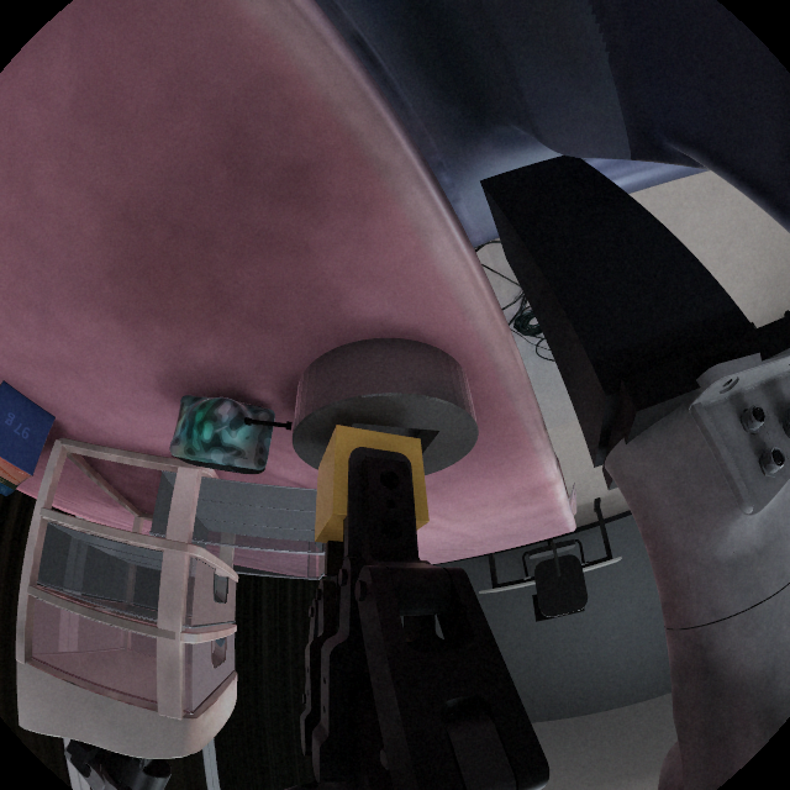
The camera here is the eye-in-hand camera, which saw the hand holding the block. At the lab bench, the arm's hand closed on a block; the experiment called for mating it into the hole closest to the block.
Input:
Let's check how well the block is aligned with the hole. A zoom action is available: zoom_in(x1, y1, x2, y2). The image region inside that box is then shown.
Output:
zoom_in(220, 270, 510, 560)
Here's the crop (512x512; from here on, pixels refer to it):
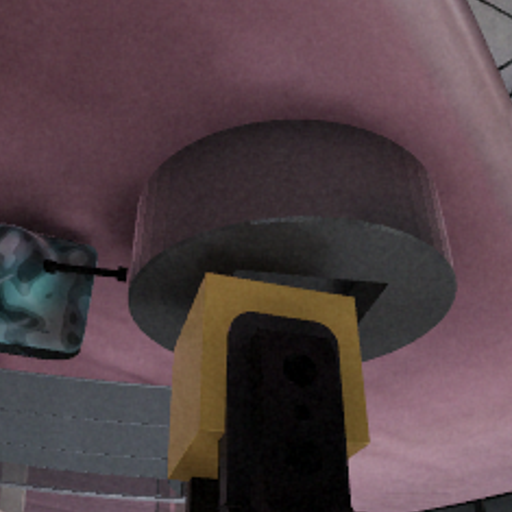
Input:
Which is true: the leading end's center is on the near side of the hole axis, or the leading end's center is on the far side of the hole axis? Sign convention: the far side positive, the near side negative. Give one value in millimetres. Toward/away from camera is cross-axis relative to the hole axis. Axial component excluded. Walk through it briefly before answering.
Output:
Leading end at (258, 324), hole at (293, 314)
Gap along the axis ≈ 11.2 mm
Pushed straight in, it lands at (257, 282)
Its miss has a component of 33.8 px to the near side
Scale that way ≈ 1.89 px/mm
Offset = 33.8 / 1.89 = 17.9 mm
Final answer: -17.9
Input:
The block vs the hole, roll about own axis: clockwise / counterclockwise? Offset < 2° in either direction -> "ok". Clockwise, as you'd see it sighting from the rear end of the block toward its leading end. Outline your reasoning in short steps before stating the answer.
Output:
Across its leading end, its midline runs from (188, 313) to (324, 334)
Matched to the hole, that would run from (187, 317) to (326, 331)
So it's rolled about 6° clockwise
Final answer: clockwise
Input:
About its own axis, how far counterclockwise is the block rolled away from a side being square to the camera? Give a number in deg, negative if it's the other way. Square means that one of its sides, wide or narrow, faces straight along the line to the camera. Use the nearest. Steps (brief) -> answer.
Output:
Across its leading end, its midline runs from (188, 313) to (324, 334)
Square to the camera, that would run from (187, 324) to (329, 323)
So it's rolled about 18° clockwise
Final answer: -18
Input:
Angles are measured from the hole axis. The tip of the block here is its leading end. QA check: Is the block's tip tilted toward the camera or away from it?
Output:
The tip is tilted 4° away from the camera.
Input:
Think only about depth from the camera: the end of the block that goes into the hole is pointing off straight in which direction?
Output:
Away from the camera
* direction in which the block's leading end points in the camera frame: [-0.05, -0.77, 0.64]
